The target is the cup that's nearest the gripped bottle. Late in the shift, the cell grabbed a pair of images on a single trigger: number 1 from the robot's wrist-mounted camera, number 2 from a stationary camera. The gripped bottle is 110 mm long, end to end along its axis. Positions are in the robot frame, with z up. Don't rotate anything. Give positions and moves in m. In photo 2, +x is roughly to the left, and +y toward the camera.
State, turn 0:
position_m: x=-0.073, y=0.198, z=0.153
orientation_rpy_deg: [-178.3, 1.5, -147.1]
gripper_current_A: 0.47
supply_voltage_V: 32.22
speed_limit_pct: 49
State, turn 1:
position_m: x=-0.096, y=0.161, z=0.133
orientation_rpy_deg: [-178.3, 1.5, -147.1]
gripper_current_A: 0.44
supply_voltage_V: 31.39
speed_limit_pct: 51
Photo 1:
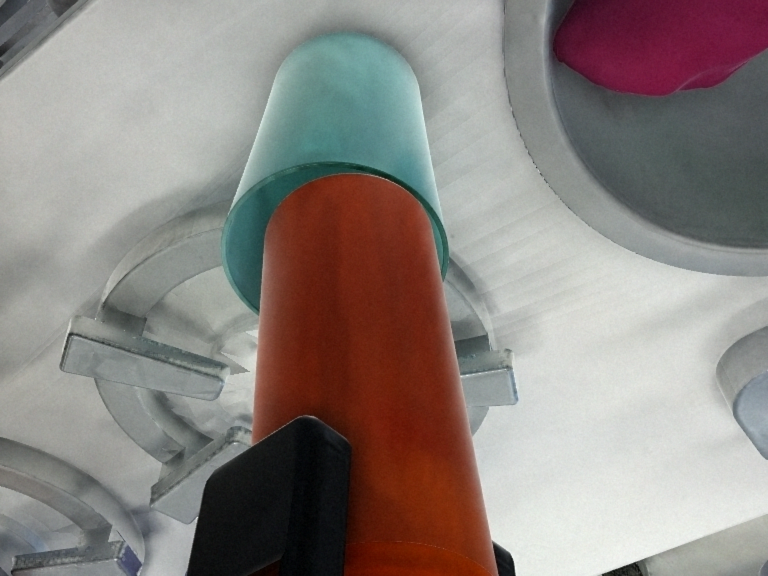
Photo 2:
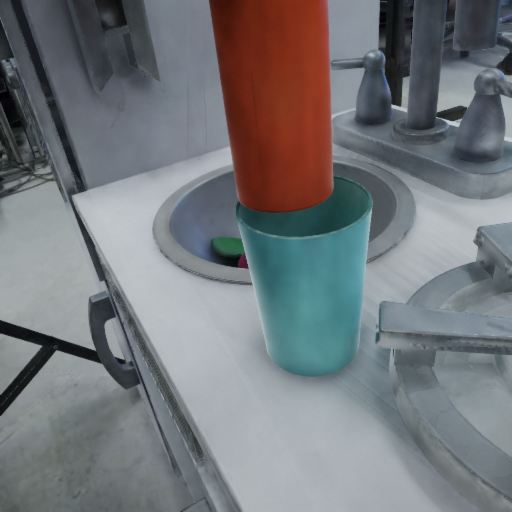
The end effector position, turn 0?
x=-0.073, y=0.198, z=0.153
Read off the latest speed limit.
51%
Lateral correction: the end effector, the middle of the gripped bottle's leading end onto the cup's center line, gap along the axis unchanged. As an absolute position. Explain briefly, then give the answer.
Now at x=-0.096, y=0.161, z=0.133
Move by x=-0.006, y=0.004, z=0.000
x: -0.096 - 0.006 = -0.102
y: 0.161 + 0.004 = 0.165
z: 0.133 + 0.000 = 0.133
Answer: x=-0.102, y=0.165, z=0.133
